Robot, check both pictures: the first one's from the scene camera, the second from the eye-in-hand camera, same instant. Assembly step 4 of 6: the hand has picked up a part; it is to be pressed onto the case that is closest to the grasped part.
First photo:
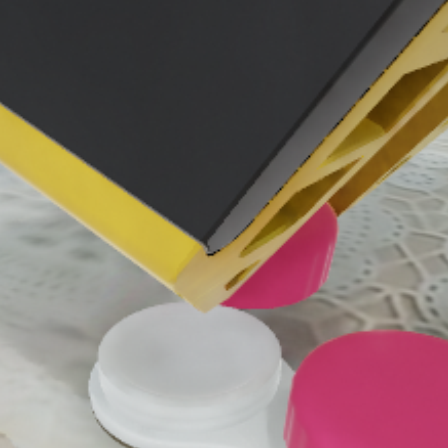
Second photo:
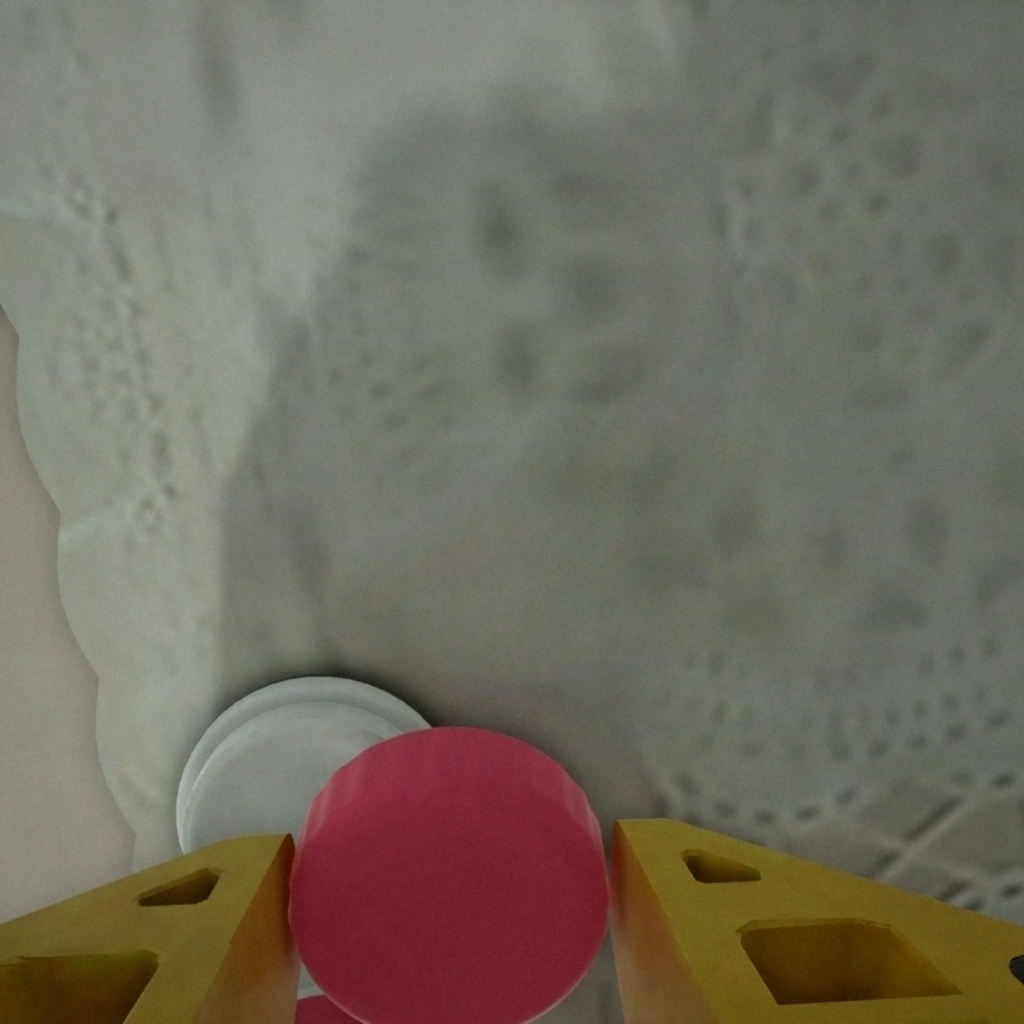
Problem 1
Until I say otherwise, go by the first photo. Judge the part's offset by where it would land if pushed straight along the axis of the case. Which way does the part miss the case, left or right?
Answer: right
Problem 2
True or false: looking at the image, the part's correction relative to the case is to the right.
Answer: False
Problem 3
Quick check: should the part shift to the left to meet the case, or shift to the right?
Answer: It should shift to the left.
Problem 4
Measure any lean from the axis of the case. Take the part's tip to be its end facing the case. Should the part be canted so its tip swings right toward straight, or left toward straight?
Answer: Right
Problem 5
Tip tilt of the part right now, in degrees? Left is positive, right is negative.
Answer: +5°
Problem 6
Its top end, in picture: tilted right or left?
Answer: right
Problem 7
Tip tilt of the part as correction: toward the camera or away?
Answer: As correction, the tip should be tilted 5° toward the camera.
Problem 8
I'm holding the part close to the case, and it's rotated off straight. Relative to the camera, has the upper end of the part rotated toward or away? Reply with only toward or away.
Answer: toward
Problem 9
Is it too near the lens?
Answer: No
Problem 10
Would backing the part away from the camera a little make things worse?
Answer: Yes
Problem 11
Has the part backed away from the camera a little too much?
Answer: Yes
